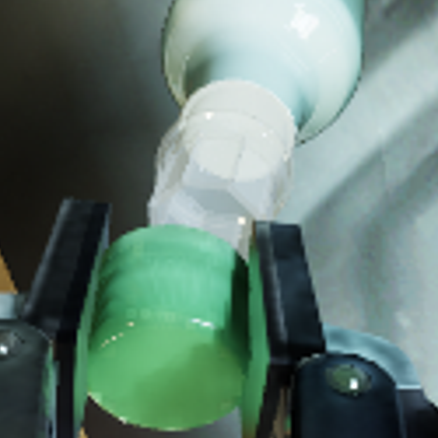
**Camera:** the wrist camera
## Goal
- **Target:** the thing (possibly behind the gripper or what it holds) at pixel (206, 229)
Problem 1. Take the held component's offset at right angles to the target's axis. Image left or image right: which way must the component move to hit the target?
Image right

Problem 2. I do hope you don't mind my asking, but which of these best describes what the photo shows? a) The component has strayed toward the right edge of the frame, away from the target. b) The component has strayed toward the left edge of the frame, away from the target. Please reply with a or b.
b

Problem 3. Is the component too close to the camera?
No.

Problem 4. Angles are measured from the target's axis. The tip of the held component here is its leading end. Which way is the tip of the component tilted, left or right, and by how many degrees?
Left, 10.5 degrees
